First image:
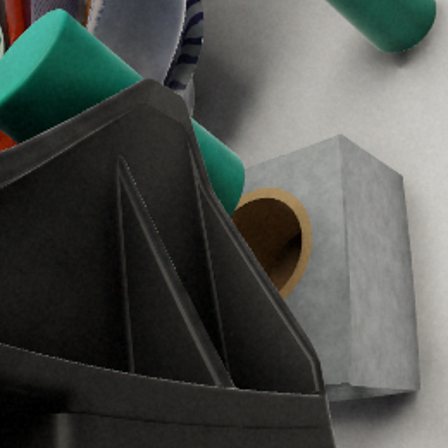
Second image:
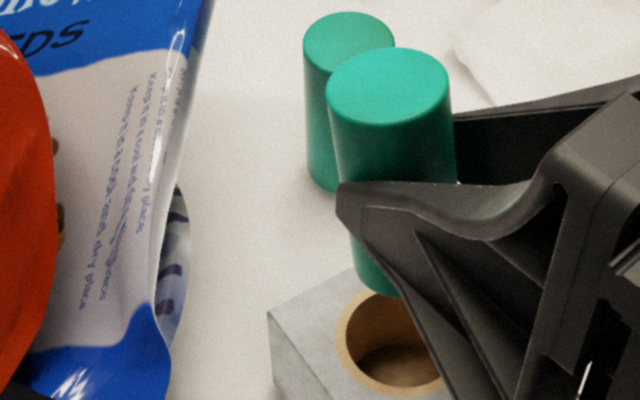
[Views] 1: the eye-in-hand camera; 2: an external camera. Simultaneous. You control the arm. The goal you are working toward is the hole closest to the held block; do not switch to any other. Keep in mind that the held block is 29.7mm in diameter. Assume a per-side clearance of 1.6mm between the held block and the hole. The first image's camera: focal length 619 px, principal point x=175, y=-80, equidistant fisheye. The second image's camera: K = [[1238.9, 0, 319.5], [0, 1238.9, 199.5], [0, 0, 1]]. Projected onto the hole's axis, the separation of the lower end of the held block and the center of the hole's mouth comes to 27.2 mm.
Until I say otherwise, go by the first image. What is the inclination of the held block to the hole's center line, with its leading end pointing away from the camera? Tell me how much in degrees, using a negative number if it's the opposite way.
-7
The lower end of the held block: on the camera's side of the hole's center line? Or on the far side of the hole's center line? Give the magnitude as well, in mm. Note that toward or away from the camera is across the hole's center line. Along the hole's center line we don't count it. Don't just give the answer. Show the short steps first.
The first image: leading end at x=201, y=200, hole at x=253, y=251
The second image: leading end at x=408, y=259, hole at x=403, y=336
Let g be the gap along the axis, d the offset away from the first image's camera, and s the offset downward in the first image
s ≈ -7.1 mm
In the first image it looks 17.3 mm out along the axis: 0.67 g + 0.75 d + 0.02 s = 17.3
In the second image it looks -0.2 mm across the axis (right is positive): -0.99 d + 0.14 s = -0.2
Solving: g = 26.9 mm, d = -0.8 mm
So: 0.8 mm to the camera's side
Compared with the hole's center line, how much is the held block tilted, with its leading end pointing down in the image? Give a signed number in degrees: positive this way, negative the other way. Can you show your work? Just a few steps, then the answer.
Leading end at x=201, y=200
50 mm back along its center line: x=50, y=86
If it were straight, that would be at x=42, y=117
The difference has a component of 32.6 px up in the image
At about 4.52 px/mm, that's 32.6 / 4.52 = 7.2 mm
Its rear end leans asin(7.2 / 50) = 8° that way, so its leading end points down in the image
So: 8
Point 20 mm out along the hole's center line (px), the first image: x=206, y=231
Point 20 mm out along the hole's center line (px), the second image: x=406, y=296
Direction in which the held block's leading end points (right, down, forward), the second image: [0.14, 0.72, 0.68]
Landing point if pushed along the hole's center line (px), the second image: x=404, y=315
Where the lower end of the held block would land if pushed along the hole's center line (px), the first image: x=265, y=229
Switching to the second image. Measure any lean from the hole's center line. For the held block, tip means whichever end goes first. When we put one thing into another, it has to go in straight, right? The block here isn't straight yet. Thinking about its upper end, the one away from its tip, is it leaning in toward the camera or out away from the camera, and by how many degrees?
Out away from the camera, 7 degrees.
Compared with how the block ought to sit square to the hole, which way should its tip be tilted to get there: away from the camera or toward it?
Away from the camera
